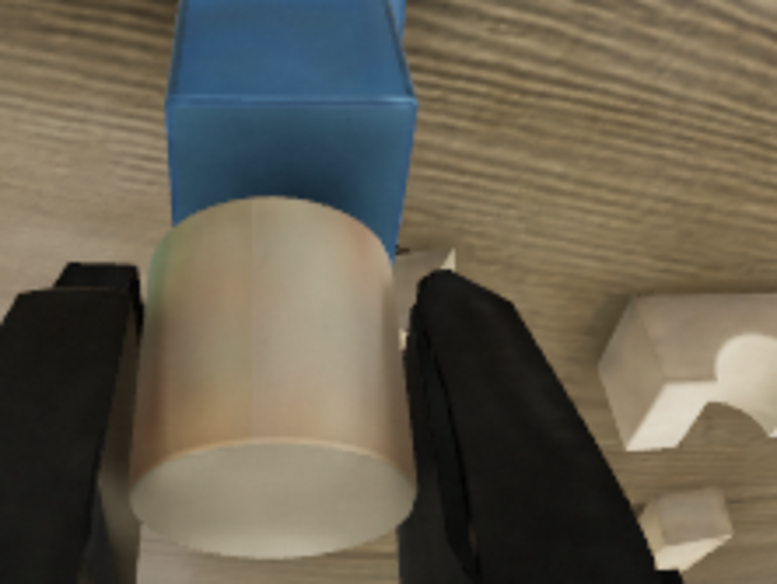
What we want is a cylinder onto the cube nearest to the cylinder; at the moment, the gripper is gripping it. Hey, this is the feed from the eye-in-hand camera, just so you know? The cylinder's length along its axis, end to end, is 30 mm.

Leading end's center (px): (269, 278)
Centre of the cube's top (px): (288, 195)
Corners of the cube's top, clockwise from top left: (162, 98), (423, 101), (394, 275), (173, 275)
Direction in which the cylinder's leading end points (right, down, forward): [-0.04, -0.69, 0.73]
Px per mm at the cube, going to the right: 8.2
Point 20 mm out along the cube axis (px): (296, 319)
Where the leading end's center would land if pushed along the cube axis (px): (268, 226)
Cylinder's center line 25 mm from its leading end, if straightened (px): (276, 457)
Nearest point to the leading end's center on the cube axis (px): (291, 246)
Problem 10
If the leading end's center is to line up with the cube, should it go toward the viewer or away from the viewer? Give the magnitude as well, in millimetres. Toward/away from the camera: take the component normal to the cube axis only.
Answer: Toward, 5.1 mm
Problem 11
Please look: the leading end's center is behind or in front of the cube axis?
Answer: Behind
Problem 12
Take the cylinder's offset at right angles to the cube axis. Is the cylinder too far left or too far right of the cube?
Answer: left
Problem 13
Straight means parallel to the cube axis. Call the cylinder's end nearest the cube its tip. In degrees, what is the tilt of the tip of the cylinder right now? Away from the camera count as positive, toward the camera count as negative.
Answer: -5°
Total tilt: 5°
